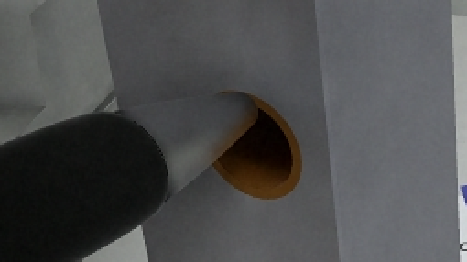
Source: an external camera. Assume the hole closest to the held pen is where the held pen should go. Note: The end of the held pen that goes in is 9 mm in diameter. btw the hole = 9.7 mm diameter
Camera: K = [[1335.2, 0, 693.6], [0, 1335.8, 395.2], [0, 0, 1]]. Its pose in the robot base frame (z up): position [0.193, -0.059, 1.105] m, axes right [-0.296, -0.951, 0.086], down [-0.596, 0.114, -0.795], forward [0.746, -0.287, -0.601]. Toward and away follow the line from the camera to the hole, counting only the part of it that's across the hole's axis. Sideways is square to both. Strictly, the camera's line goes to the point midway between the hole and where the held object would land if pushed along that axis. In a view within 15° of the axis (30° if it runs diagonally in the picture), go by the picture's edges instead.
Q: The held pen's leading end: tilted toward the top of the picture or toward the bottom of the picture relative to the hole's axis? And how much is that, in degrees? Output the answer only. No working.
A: Down, 5 degrees
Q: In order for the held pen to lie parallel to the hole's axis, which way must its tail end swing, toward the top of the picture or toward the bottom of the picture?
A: Down
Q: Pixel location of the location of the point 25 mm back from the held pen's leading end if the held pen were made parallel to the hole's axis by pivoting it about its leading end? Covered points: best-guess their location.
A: [74, 221]
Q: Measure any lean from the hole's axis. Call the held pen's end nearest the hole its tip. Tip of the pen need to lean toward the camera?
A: Yes
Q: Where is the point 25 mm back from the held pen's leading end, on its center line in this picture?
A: [69, 190]
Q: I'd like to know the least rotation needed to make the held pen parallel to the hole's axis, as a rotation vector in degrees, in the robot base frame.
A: [-4, -5, 0]
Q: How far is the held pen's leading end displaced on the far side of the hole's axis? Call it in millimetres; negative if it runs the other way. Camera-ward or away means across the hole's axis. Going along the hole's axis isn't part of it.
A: -2.7
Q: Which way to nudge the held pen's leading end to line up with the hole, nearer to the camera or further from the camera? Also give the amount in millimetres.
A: Further, 2.7 mm
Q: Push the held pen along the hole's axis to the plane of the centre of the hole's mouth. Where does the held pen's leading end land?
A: [245, 107]
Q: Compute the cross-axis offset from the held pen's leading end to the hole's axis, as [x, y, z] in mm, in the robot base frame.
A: [0.0, 0.0, -4.3]
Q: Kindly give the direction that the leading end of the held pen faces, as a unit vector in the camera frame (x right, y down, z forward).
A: [0.30, -0.45, 0.84]
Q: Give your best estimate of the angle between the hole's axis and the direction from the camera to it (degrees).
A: 44 degrees
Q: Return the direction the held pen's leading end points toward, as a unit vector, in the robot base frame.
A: [0.81, -0.58, -0.12]
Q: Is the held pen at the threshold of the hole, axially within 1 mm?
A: Yes
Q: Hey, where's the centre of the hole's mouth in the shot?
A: [250, 146]
